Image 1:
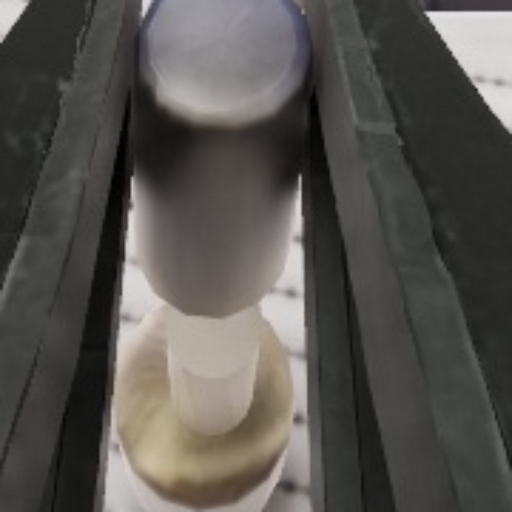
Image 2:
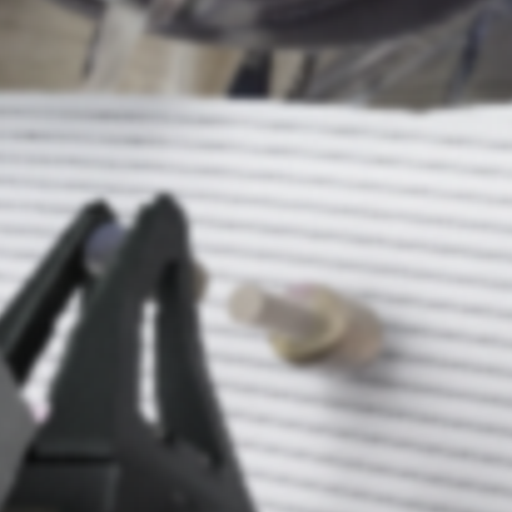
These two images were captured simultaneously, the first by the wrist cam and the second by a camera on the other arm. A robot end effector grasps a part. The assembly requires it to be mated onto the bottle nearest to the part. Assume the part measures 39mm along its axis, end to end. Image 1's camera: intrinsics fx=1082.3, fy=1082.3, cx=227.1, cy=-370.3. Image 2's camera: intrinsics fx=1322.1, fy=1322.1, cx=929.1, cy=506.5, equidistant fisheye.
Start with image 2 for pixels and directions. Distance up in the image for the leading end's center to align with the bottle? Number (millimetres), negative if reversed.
0.3

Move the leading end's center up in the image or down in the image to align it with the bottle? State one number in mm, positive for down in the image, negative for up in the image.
-0.3

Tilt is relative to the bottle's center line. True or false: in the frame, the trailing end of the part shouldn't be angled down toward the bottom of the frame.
False

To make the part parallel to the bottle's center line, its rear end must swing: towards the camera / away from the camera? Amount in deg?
Away, 0.1 deg
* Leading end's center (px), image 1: [212, 235]
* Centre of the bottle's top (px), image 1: [213, 319]
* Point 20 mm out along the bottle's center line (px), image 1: [213, 268]
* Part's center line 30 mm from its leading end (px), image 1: [221, 91]
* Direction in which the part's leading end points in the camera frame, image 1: [-0.03, 0.76, 0.65]
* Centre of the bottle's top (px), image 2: [244, 303]
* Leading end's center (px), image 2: [185, 285]
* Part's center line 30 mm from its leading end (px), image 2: [124, 257]
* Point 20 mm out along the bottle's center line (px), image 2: [208, 292]
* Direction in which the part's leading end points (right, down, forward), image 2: [-0.01, 0.08, 1.00]
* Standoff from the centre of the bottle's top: 31.9 mm
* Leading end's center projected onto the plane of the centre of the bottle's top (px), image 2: [244, 304]
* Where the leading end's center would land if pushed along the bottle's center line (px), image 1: [212, 322]
